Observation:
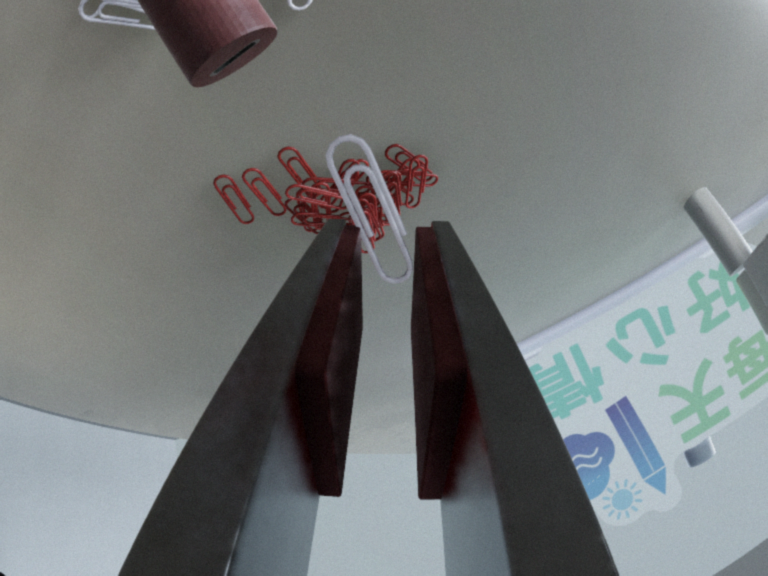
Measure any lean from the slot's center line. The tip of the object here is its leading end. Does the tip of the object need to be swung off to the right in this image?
No.

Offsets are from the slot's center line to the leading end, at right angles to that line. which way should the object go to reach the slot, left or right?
left

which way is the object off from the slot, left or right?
right
